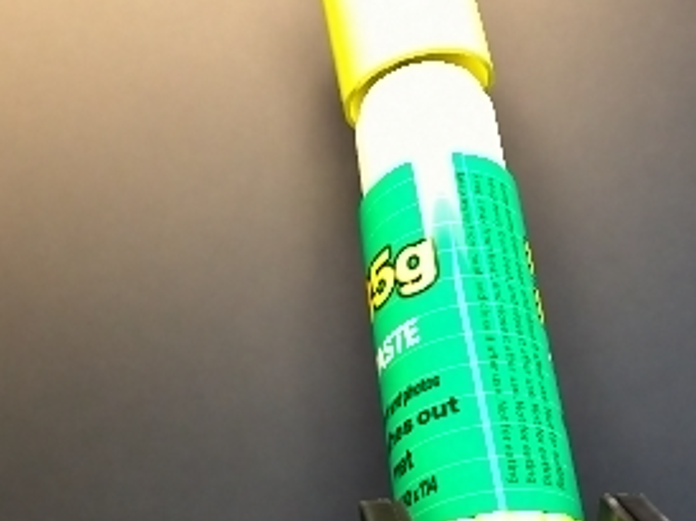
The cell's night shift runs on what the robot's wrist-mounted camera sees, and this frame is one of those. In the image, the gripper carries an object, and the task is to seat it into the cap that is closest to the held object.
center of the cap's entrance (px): (418, 97)
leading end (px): (421, 109)
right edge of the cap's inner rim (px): (488, 76)
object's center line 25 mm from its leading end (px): (437, 209)
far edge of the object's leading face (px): (430, 151)
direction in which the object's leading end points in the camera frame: [-0.07, -0.90, 0.43]
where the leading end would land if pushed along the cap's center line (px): (417, 93)
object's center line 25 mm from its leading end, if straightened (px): (447, 223)
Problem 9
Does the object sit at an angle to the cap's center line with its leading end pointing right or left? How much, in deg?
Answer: 3 degrees right
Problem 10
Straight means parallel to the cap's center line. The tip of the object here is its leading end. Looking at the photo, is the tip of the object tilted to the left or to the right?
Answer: To the right.
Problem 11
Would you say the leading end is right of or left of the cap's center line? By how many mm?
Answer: 0 mm
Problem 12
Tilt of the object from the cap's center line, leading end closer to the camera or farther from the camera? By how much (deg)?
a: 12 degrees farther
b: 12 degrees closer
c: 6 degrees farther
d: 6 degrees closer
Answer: a
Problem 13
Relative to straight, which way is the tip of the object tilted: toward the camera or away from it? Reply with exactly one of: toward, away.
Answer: away
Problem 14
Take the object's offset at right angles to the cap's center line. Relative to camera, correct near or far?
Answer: Far
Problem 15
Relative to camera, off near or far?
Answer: Near
